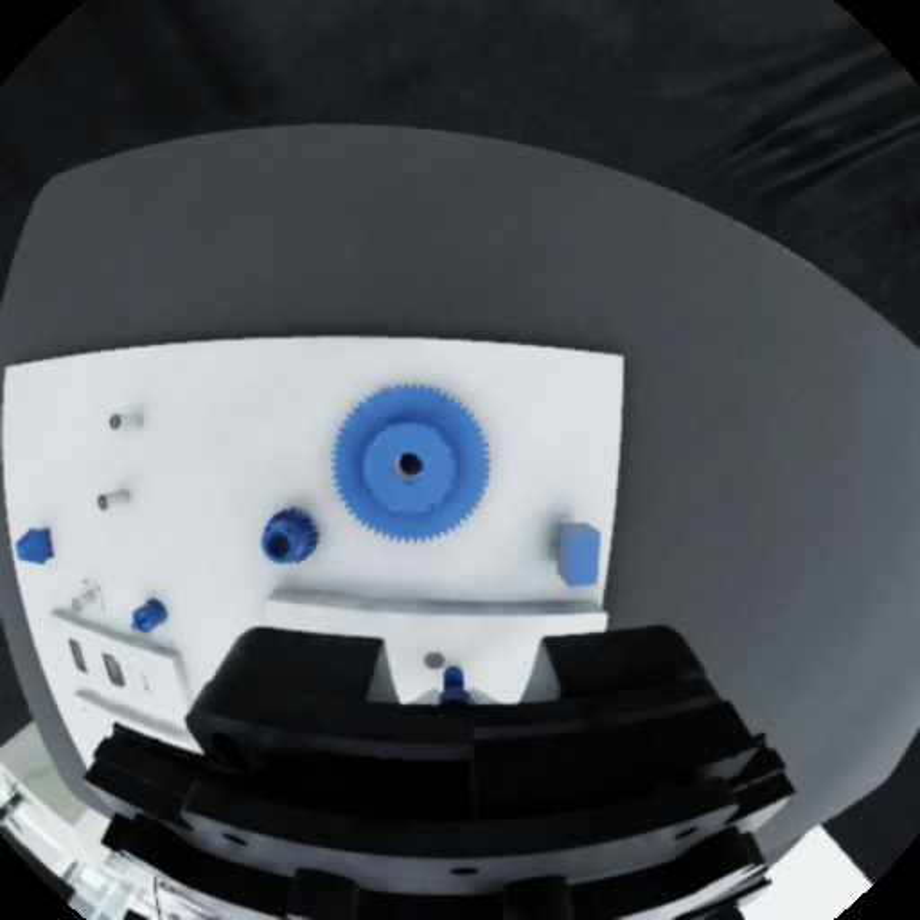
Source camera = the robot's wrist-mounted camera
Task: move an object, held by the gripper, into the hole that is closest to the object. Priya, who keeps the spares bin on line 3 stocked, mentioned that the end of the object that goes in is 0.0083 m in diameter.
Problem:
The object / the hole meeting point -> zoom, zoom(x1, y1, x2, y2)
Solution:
zoom(370, 600, 550, 780)
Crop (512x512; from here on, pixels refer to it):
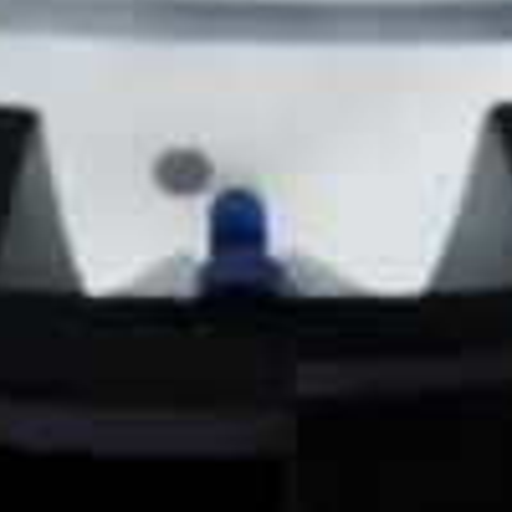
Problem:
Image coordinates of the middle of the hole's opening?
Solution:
(182, 172)
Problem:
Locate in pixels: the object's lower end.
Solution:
(237, 208)
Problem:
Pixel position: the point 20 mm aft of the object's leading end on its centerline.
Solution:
(240, 283)
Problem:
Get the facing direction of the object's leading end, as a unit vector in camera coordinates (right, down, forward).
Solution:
[-0.03, -0.04, 1.00]
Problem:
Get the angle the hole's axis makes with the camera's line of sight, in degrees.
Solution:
32.4°
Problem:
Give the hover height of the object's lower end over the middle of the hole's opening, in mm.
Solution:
2.0 mm
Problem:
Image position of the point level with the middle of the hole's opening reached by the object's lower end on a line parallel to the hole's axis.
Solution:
(237, 201)
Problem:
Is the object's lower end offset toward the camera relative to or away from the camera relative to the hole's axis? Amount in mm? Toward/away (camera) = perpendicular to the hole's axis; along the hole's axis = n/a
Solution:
Away, 5.6 mm
